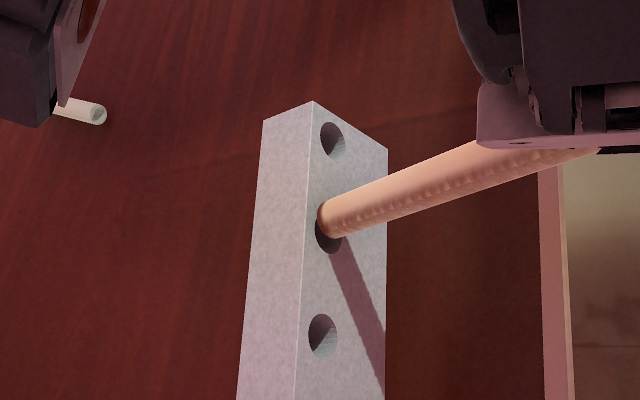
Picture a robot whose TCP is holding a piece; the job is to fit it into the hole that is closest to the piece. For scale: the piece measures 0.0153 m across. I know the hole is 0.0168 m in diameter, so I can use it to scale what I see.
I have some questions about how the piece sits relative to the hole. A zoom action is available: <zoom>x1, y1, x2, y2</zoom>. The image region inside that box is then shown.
<zoom>250, 150, 430, 330</zoom>
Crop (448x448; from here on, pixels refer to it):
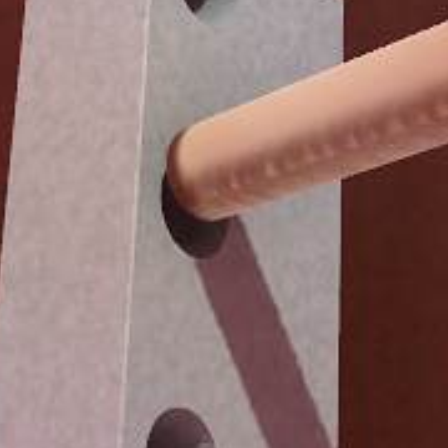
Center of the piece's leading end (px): [203, 173]
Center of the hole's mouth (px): [195, 206]
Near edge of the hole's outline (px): [162, 214]
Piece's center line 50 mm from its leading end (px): [441, 85]
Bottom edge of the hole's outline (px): [207, 258]
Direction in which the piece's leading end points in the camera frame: [-0.63, 0.26, 0.73]
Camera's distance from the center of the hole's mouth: 25.0 cm
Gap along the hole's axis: 3 mm
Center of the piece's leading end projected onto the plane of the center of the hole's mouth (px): [191, 176]
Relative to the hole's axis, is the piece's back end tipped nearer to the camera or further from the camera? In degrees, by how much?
Nearer, 10 deg
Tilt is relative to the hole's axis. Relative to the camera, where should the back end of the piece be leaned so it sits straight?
Away from the camera
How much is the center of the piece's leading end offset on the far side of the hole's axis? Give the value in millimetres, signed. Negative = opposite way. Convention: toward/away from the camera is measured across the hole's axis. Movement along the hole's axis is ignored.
1
